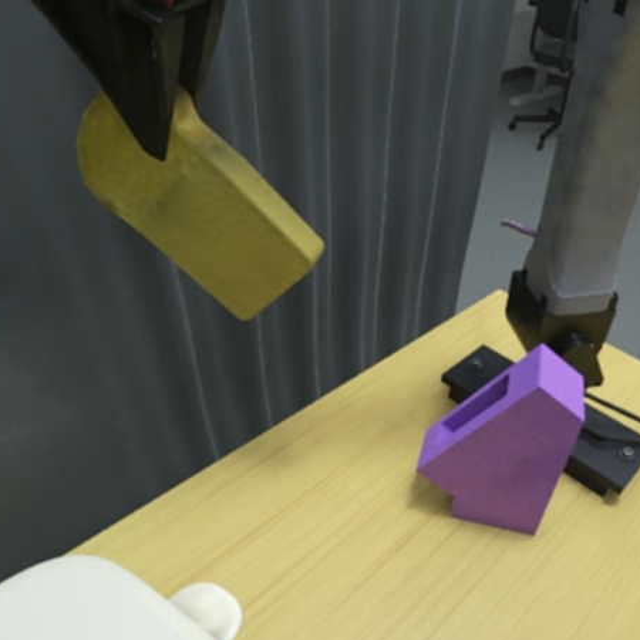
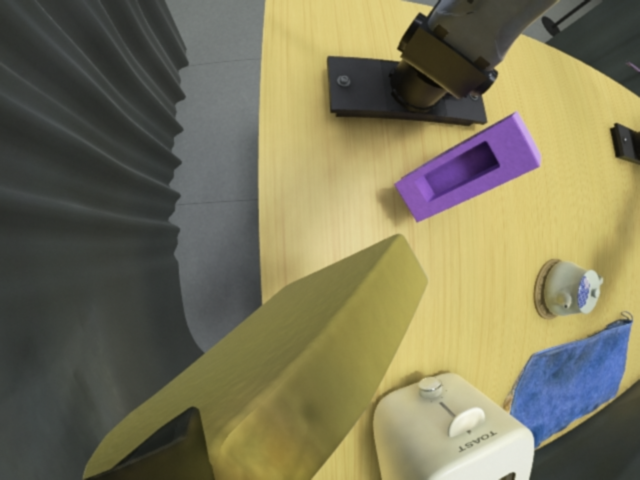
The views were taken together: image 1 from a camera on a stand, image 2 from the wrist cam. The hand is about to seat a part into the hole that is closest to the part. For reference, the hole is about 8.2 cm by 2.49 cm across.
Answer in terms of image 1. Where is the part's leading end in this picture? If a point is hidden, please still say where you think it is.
[284, 287]
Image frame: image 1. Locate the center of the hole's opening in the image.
[470, 410]
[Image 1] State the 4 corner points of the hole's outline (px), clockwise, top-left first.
[440, 423], [510, 372], [507, 394], [435, 445]
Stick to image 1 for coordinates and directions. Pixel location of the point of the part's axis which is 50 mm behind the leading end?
[224, 229]
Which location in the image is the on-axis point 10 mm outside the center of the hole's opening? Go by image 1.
[461, 403]
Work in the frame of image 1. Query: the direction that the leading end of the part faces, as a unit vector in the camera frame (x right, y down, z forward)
[0.65, 0.62, 0.45]
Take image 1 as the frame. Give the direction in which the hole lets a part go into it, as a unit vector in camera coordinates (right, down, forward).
[0.78, 0.54, 0.31]
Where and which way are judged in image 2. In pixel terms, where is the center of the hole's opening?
[455, 173]
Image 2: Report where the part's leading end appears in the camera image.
[348, 281]
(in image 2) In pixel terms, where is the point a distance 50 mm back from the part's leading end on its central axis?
[289, 347]
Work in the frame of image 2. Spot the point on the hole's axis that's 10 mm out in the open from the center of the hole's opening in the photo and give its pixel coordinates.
[451, 176]
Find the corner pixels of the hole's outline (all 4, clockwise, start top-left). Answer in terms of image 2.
[413, 180], [486, 140], [501, 166], [427, 202]
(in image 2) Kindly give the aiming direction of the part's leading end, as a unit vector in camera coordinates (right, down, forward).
[0.51, -0.40, 0.76]
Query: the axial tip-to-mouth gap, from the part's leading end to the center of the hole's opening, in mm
162 mm
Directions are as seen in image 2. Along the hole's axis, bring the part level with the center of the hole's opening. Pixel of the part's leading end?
[453, 180]
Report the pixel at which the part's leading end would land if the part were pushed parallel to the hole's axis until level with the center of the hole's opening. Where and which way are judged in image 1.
[465, 417]
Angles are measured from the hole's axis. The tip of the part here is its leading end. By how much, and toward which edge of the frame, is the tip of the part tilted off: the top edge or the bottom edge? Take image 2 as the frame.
7° toward the bottom edge
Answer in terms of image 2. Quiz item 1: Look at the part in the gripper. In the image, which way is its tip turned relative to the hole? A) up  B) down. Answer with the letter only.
B
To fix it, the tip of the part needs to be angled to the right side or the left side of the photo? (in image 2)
It needs to be angled to the right side.
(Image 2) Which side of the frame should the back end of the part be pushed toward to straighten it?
Left
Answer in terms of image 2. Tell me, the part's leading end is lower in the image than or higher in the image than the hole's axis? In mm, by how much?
lower, 7 mm
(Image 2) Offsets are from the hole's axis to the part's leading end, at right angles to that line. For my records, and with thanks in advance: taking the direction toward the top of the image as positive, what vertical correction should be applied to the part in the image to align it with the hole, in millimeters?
+7 mm
